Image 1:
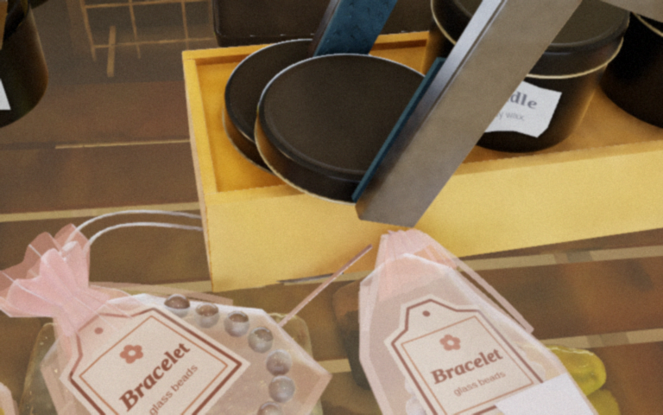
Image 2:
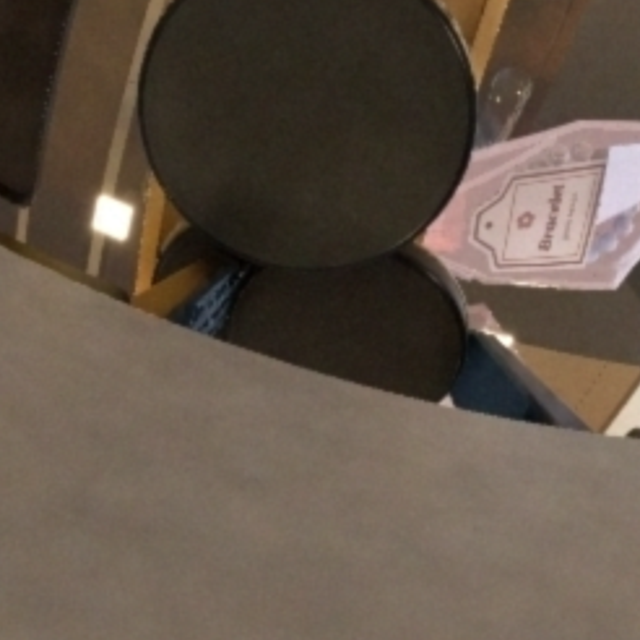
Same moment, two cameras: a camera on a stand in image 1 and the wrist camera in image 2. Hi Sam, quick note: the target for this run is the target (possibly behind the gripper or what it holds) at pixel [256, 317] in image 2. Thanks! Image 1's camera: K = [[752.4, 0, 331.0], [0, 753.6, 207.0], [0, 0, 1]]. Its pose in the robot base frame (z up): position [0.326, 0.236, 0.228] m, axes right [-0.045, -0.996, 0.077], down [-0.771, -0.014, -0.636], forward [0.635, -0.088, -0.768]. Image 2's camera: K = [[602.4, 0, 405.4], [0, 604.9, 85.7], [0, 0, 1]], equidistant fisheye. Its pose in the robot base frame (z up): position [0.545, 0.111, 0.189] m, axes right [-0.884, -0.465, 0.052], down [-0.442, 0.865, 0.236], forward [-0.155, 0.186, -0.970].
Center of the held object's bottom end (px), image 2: [348, 327]
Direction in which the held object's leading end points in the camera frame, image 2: [0.01, -0.20, 0.98]
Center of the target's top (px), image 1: [315, 94]
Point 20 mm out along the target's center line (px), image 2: [243, 360]
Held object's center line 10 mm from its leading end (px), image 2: [344, 348]
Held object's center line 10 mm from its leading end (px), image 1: [358, 110]
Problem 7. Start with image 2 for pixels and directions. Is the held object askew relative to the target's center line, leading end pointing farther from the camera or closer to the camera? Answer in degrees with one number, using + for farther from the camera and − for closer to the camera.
1
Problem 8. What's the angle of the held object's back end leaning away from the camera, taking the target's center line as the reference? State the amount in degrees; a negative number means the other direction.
-1
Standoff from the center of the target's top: 4.1 mm
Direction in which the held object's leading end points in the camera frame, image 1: [-0.07, 0.69, 0.72]
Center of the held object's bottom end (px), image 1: [355, 134]
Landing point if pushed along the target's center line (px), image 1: [354, 142]
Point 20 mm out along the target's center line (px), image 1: [319, 49]
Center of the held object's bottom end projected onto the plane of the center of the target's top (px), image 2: [348, 319]
